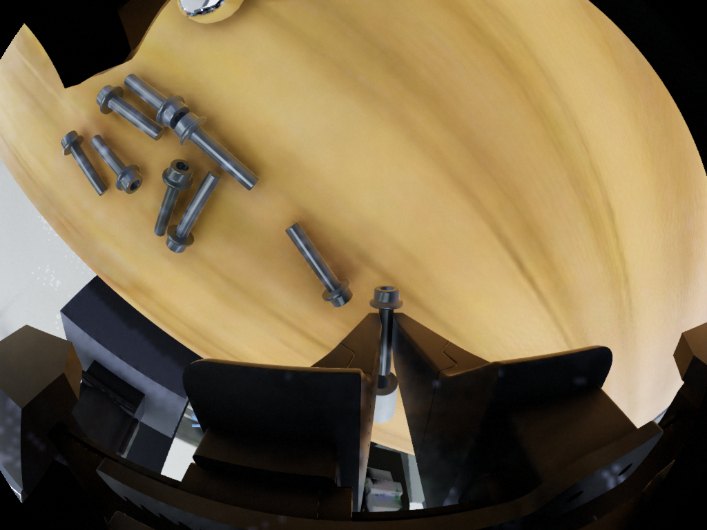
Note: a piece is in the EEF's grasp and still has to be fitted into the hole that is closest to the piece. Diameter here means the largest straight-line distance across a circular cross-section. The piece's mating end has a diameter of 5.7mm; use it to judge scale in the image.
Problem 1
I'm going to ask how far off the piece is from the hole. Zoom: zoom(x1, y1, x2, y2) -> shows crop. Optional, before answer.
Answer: zoom(350, 310, 460, 420)
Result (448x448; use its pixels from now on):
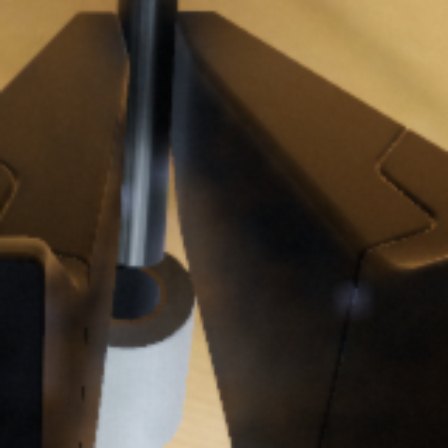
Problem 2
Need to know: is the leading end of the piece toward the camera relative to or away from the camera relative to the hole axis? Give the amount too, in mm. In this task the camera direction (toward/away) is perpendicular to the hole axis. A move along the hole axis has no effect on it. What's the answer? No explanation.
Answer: Away, 1.5 mm
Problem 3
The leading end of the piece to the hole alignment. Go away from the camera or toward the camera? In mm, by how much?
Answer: Toward, 1.5 mm
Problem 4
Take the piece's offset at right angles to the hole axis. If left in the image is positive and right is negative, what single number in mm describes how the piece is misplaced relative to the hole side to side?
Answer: -0.8 mm
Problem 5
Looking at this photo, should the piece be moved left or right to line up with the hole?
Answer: It should be moved left.
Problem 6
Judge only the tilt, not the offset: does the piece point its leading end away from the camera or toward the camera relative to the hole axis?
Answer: Toward
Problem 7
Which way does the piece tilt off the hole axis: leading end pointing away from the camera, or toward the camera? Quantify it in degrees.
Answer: Toward, 21°
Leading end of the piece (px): (136, 255)
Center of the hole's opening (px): (127, 293)
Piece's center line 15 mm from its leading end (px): (142, 125)
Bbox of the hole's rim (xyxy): [93, 267, 160, 320]
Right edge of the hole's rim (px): (160, 294)
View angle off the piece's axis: 58°
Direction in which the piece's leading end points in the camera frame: [0.00, 0.99, 0.17]
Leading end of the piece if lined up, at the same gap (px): (128, 266)
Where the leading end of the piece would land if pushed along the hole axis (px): (135, 282)
